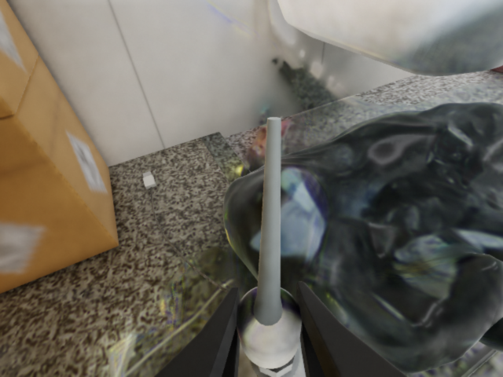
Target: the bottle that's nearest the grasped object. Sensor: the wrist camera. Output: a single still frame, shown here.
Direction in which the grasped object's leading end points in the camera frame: [0.07, 0.74, 0.66]
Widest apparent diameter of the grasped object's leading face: 65 px
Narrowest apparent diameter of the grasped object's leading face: 59 px
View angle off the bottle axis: 13°
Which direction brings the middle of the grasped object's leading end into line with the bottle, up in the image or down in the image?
Down
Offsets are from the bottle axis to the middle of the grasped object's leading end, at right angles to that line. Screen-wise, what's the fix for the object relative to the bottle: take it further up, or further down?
Take it further down on the screen.
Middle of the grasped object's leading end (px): x=269, y=333
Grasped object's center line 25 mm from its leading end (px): x=267, y=308
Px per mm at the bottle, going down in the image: 2.6
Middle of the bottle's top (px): x=274, y=345
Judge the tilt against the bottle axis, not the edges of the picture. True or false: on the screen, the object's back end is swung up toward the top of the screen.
True
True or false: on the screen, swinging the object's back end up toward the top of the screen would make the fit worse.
True
